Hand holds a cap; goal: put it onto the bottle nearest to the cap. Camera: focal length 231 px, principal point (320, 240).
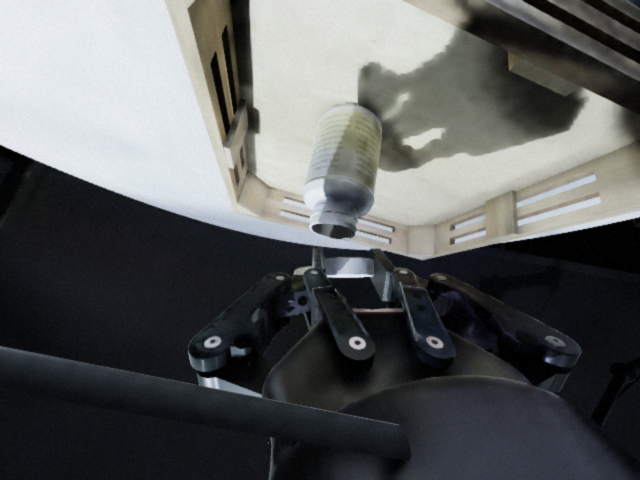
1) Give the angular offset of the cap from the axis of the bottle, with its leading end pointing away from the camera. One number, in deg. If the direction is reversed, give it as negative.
-5
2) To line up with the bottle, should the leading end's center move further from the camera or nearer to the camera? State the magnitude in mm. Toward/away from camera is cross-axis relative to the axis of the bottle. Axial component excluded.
Can't tell exactly from this view: somewhere between 8.0 mm nearer and 2.0 mm further. A closer look or another angle would help.
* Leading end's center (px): (346, 260)
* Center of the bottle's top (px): (331, 231)
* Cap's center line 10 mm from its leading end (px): (346, 274)
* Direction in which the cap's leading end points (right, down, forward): [0.00, -0.98, 0.20]
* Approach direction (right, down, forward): [0.18, -0.94, 0.28]
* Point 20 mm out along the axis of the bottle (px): (327, 257)
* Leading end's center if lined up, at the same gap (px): (327, 256)
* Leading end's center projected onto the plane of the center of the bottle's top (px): (350, 235)
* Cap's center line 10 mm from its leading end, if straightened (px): (344, 274)
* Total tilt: 11 degrees
